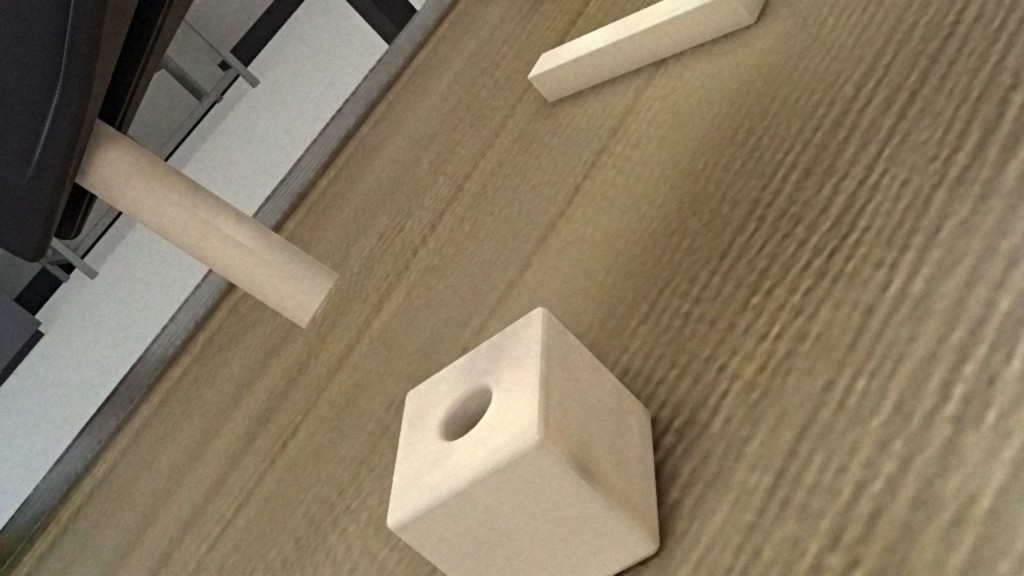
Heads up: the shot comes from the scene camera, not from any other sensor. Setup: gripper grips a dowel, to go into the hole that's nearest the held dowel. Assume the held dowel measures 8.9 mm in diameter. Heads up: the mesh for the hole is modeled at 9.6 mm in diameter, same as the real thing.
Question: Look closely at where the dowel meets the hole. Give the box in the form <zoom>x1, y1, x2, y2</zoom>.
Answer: <zoom>90, 0, 620, 530</zoom>
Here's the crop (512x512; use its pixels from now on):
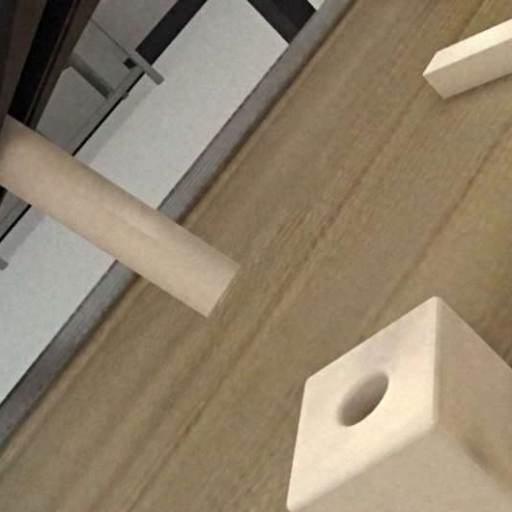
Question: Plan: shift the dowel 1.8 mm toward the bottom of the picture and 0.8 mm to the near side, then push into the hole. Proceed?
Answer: Not yet. That move goes the wrong way. Tilt the dowel's back end 9° toward the top of the picture and 21° to the near side, pivoting on its leading end. Move the dowel 1.8 mm toward the top of the picture and 0.8 mm to the near side. Then guide it straight in.
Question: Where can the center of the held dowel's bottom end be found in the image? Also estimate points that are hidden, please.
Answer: (226, 293)
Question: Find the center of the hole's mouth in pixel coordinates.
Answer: (360, 396)
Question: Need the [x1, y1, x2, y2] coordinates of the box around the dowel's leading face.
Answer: [209, 267, 243, 319]
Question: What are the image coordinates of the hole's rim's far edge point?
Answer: (349, 386)
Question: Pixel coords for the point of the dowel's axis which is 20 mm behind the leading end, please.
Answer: (107, 216)
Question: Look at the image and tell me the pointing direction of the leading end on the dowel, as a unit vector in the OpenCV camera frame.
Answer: [0.83, 0.55, 0.09]
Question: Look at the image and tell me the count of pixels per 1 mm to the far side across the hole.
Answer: 3.0
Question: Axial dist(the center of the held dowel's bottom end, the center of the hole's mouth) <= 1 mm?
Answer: no
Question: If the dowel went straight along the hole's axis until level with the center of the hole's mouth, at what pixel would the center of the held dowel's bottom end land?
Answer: (351, 403)
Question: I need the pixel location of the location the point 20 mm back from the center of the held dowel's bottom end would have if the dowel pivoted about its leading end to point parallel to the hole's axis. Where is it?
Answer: (122, 200)
